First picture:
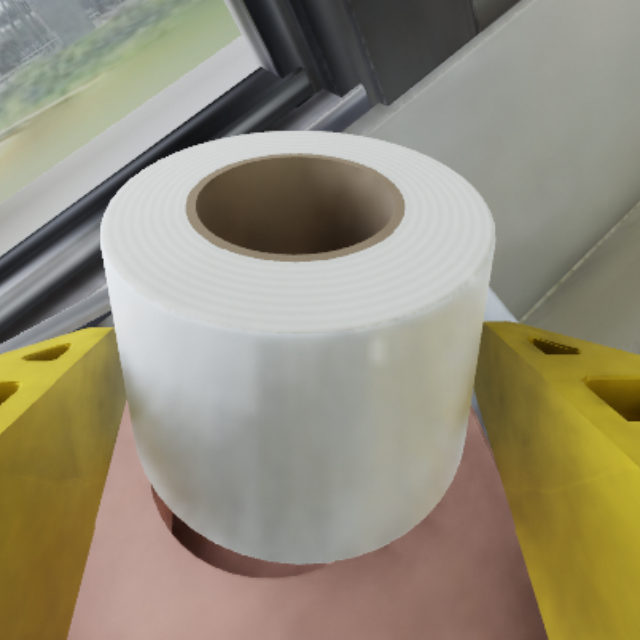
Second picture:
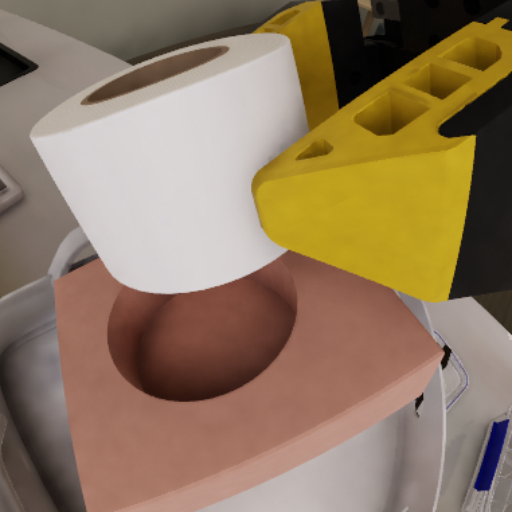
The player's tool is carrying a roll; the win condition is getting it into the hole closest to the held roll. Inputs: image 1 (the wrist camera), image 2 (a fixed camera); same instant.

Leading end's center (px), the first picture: (296, 382)
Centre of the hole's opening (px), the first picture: (279, 423)
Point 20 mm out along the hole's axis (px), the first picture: (267, 362)
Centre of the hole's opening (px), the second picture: (196, 307)
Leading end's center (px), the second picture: (206, 211)
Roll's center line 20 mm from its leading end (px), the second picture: (183, 149)
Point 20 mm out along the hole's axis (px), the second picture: (176, 267)
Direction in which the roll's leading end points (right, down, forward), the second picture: [0.28, 0.69, 0.67]
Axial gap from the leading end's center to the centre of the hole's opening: 28.1 mm
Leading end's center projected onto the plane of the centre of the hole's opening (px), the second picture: (228, 274)
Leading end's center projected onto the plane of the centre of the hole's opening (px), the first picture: (313, 478)
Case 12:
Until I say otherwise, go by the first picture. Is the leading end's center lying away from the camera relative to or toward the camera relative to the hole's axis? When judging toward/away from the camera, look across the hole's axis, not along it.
Toward
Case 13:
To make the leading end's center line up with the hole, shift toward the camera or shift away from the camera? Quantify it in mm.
Away, 15.1 mm
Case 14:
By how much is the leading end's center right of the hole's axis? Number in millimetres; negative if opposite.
5.4
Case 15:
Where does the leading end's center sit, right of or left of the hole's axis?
Right
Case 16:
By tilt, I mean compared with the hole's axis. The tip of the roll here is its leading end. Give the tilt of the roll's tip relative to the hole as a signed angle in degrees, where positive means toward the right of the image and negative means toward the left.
-7°
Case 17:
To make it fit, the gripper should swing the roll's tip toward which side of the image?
Right
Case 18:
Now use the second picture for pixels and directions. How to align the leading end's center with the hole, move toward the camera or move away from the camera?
Toward
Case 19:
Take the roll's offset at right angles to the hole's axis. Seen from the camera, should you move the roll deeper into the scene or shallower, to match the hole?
Shallower
